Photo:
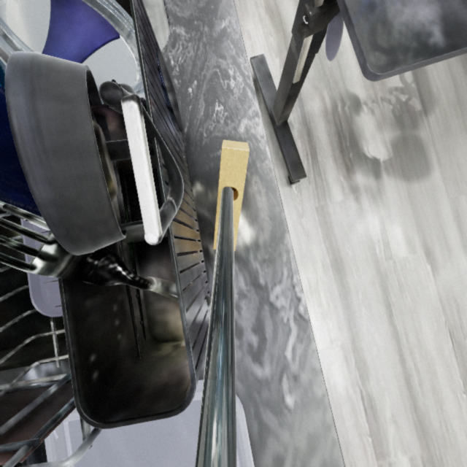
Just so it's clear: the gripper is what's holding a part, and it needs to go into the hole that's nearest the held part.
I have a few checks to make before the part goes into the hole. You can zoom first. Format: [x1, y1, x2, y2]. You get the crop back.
[180, 130, 280, 230]
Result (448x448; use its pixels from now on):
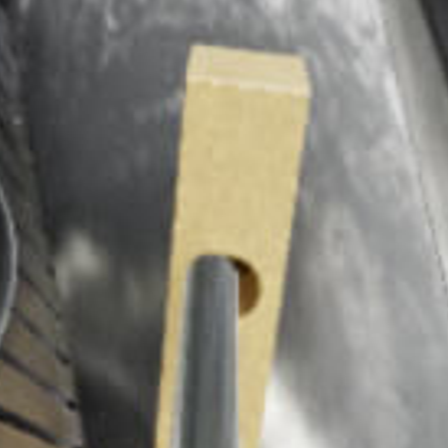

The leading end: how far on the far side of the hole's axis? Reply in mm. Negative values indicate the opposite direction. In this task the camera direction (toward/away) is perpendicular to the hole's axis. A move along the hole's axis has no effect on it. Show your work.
Leading end at [211, 277], hole at [226, 288]
Gap along the axis ≈ 3.0 mm
Pushed straight in, it lands at [211, 272]
Its miss has a component of 15.5 px towards the camera
Scale that way ≈ 4.7 px/mm
Offset = 15.5 / 4.7 = 3.3 mm
Final answer: -3.3

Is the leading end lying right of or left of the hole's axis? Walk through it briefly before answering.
Leading end at [211, 277], hole at [226, 288]
Gap along the axis ≈ 3.0 mm
Pushed straight in, it lands at [211, 272]
Its miss has a component of 15.5 px left
Scale that way ≈ 4.97 px/mm
Offset = 15.5 / 4.97 = 3.1 mm
Final answer: Left
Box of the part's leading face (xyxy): [185, 253, 236, 301]
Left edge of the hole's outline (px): [191, 286]
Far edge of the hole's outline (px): [224, 320]
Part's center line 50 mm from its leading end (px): [206, 396]
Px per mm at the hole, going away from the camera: 4.7
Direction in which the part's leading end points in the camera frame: [-0.01, -0.53, 0.85]
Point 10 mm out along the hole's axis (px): [225, 307]
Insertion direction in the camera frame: [0.00, -0.52, 0.86]
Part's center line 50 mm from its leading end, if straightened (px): [202, 393]
